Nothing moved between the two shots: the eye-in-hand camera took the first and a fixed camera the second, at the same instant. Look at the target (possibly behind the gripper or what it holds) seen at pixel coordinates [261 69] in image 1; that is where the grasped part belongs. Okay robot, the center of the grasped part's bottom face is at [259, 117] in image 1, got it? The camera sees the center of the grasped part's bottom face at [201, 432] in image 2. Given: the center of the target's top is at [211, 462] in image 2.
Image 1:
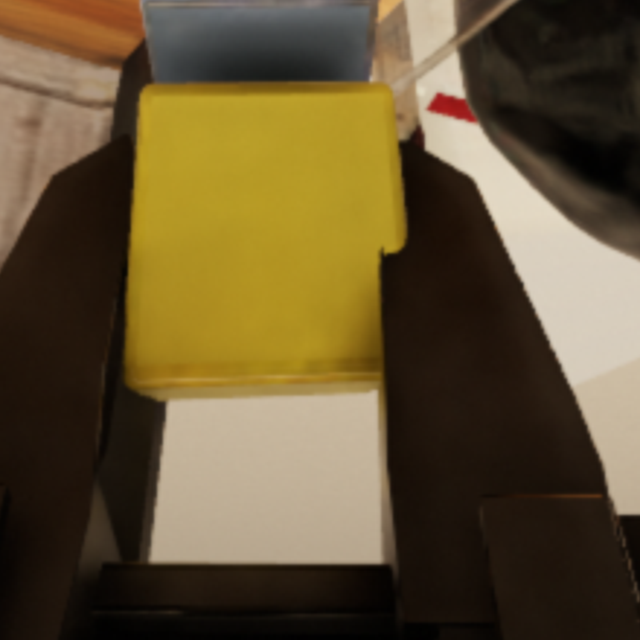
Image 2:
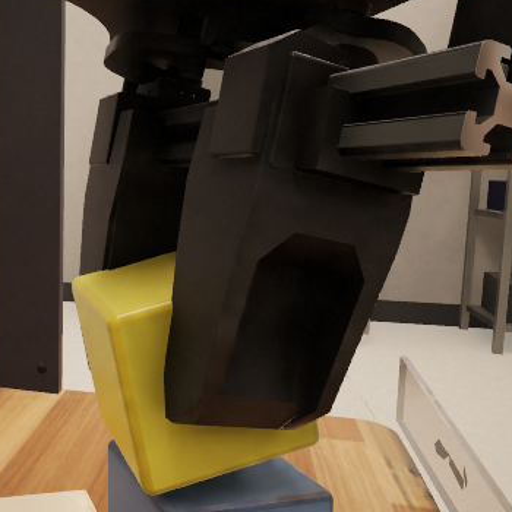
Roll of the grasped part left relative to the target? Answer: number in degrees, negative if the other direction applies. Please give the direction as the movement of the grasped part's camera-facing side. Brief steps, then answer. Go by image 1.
Across its leading end, its midline runs from [144, 118] to [372, 115]
Matched to the target, that would run from [145, 121] to [373, 113]
So it's rolled about 5° right
Answer: -5
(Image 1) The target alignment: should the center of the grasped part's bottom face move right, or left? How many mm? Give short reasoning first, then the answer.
Leading end at [259, 117], target at [261, 69]
Gap along the axis ≈ 5.6 mm
Pushed straight on, it lands at [259, 77]
Its miss has a component of 1.8 px left
Scale that way ≈ 7.66 px/mm
Offset = 1.8 / 7.66 = 0.2 mm
Answer: 0.2 mm right
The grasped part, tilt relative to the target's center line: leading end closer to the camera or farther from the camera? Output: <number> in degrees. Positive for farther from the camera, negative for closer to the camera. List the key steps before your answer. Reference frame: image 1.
If it were straight, the grasped part would be seen about 60° from end-on
It's seen about 74° from end-on
Its rear end leans 74 - 60 = 14° farther from the camera, so its leading end points closer to the camera
Answer: -14
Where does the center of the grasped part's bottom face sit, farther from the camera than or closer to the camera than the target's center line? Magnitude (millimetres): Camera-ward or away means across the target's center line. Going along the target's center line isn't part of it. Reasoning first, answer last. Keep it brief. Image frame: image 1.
Image 1: leading end at [259, 117], target at [261, 69]
Image 2: leading end at [201, 432], target at [211, 462]
Let g be the gap along the axis, d the offset away from image 1's camera, and s the offset to the right in image 1
s ≈ -0.2 mm
In image 1 it looks 5.8 mm out along the axis: 0.84 g + 0.54 d = 5.8
In image 2 it looks -1.9 mm across the axis (right is positive): -0.89 d + 0.46 s = -1.9
Solving: g = 5.6 mm, d = 2.0 mm
Answer: 2.0 mm farther
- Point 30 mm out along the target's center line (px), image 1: [262, 319]
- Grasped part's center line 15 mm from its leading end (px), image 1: [263, 247]
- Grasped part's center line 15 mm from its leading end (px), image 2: [185, 353]
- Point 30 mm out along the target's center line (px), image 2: [217, 294]
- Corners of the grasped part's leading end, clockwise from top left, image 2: [101, 421], [241, 379], [324, 446], [147, 502]
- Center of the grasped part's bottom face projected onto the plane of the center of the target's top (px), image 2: [200, 463]
